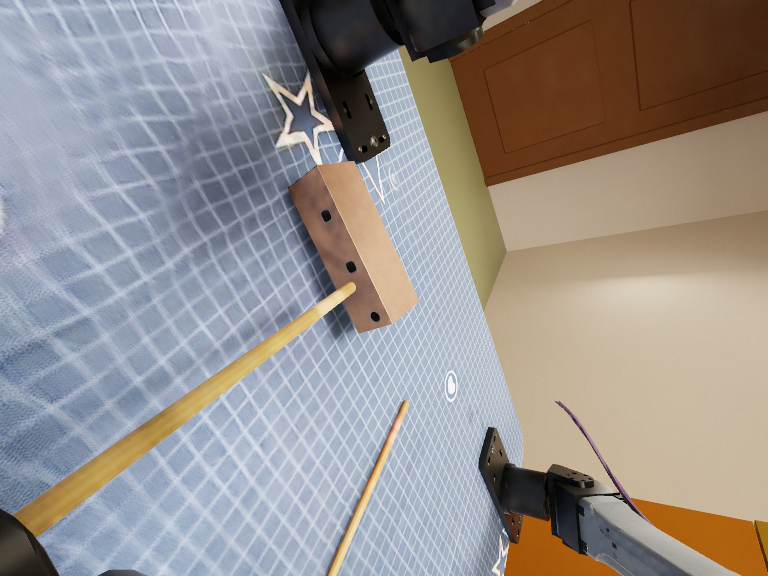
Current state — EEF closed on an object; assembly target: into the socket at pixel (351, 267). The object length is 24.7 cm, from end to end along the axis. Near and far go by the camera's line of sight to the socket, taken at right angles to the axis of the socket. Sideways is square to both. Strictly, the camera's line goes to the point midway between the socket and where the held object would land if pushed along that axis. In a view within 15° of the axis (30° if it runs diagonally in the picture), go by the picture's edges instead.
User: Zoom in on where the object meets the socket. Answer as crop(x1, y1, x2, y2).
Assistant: crop(300, 230, 420, 350)
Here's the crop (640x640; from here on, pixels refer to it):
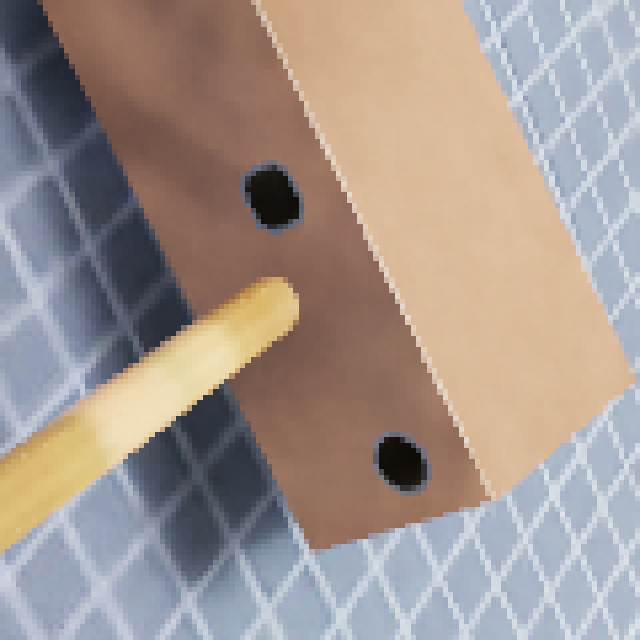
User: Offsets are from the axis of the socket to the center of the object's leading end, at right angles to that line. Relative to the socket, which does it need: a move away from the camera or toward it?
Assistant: away
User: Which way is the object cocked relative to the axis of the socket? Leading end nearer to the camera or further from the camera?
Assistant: further
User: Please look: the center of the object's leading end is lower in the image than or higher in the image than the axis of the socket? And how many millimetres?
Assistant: 12 mm lower
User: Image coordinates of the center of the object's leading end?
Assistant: (277, 300)
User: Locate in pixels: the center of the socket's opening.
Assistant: (272, 198)
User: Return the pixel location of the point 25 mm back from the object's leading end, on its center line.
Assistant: (196, 359)
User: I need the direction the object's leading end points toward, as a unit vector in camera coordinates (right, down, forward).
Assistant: [0.27, -0.26, 0.93]
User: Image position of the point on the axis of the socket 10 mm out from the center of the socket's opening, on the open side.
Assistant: (227, 220)
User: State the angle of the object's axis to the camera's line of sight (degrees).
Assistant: 26
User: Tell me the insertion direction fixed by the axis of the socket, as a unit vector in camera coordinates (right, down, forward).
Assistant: [0.51, -0.34, 0.79]
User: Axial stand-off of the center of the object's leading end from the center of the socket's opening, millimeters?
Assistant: 21 mm
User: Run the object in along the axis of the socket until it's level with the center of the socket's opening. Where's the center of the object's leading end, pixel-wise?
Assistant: (370, 246)
